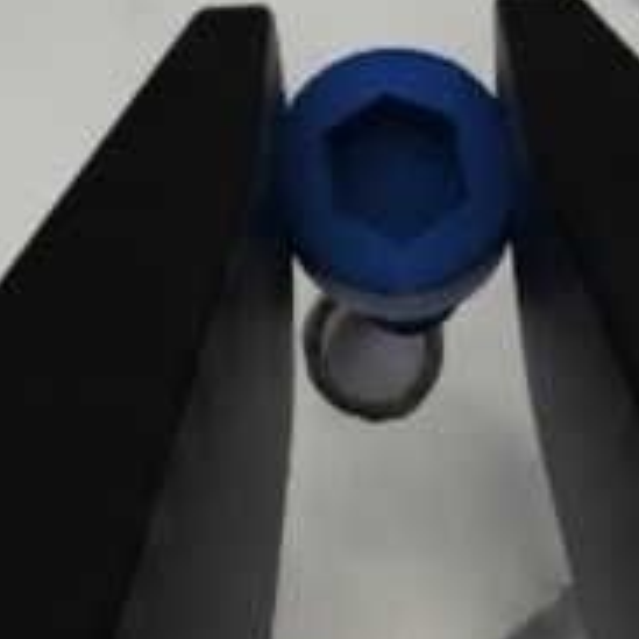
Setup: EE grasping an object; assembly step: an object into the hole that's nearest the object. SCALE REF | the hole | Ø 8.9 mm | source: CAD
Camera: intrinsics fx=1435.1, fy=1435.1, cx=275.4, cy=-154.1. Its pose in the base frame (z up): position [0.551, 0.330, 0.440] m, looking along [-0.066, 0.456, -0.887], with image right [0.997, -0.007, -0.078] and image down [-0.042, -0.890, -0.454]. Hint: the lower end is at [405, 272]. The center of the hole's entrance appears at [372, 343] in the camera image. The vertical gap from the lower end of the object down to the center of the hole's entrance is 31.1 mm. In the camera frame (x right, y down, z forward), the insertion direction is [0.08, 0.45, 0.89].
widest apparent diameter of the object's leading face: 125 px
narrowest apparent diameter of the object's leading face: 120 px
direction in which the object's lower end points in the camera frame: [0.10, 0.46, 0.88]
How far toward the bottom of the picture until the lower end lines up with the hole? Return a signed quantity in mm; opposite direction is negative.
0.2
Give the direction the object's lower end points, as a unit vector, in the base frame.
[0.02, -0.01, -1.00]
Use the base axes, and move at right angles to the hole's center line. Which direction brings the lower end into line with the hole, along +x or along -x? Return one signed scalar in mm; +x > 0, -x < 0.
-2.8
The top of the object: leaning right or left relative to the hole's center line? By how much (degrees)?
1° left
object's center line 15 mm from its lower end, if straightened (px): [405, 223]
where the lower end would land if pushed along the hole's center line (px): [404, 340]
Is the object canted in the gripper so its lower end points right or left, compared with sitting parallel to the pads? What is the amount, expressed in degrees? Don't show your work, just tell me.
0°
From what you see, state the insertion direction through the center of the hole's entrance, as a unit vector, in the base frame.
[0.00, 0.00, -1.00]
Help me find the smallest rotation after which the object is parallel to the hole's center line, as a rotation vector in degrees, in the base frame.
[0, 1, 0]
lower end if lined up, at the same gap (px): [364, 276]
